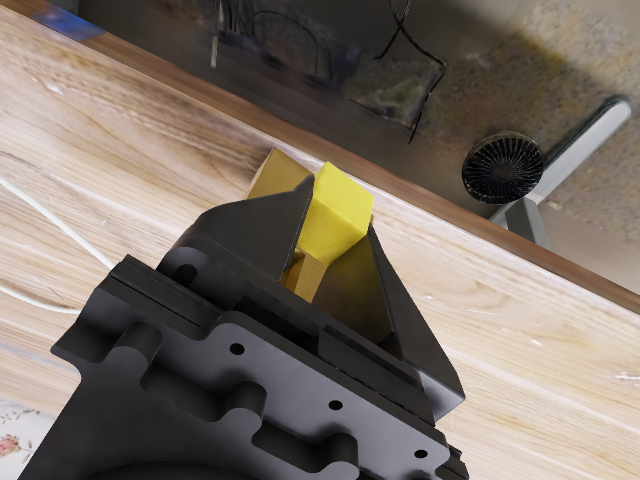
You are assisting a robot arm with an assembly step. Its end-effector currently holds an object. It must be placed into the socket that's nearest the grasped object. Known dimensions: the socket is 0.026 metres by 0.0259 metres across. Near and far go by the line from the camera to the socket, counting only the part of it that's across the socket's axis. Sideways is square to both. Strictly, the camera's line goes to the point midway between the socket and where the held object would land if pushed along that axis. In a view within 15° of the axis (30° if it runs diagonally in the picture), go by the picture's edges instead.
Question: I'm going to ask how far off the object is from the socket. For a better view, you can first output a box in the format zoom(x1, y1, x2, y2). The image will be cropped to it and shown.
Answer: zoom(210, 180, 410, 380)
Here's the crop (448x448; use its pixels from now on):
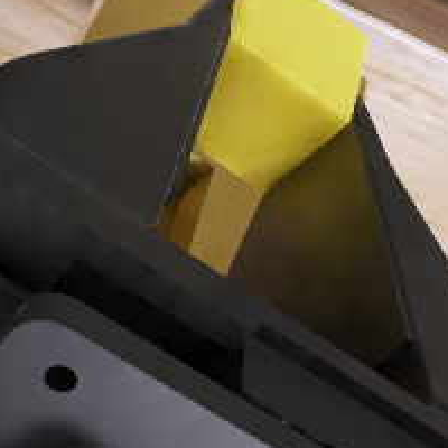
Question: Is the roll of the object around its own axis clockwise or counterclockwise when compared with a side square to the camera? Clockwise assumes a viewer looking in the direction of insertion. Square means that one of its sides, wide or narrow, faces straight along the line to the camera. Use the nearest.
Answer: counterclockwise
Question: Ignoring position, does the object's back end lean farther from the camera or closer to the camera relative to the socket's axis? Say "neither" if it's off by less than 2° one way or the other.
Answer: neither
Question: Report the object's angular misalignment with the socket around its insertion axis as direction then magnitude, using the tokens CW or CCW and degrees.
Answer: CW 3.0
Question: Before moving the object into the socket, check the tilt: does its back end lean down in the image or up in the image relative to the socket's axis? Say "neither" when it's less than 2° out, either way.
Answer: neither
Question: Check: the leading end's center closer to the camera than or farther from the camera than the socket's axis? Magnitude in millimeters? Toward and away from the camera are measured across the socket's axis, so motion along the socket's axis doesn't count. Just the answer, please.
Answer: closer, 4 mm
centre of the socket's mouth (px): (149, 179)
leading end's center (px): (225, 115)
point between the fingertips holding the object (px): (274, 62)
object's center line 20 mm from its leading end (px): (291, 49)
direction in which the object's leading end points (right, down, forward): [-0.56, 0.53, 0.64]
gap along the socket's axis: 30 mm
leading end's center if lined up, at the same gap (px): (228, 100)
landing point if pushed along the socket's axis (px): (145, 193)
